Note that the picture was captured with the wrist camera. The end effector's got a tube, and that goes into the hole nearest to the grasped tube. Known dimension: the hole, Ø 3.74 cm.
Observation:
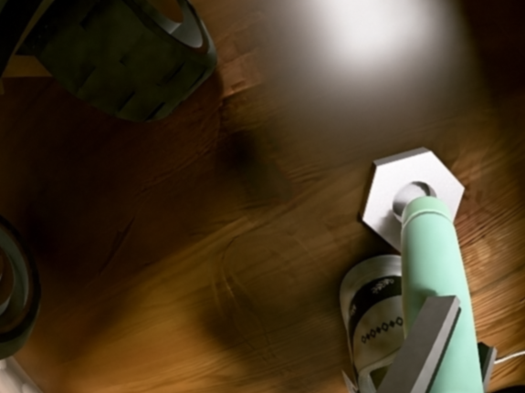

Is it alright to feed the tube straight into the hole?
No. Swing the tube's back end 14° to the right and 6° toward the top of the picture, pivoting on its leading end. Then push it straight in.

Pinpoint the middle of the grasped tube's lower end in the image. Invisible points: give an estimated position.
[426, 216]

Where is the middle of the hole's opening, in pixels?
[415, 203]

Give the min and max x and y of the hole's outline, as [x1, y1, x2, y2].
[392, 181, 437, 225]

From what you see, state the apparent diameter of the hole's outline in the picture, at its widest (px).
47 px

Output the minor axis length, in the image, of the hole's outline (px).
43 px

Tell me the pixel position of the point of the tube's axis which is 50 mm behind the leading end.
[430, 256]

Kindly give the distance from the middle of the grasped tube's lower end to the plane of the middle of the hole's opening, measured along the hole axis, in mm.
30.3 mm

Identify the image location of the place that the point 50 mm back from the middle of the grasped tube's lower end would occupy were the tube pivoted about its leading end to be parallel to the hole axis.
[451, 246]
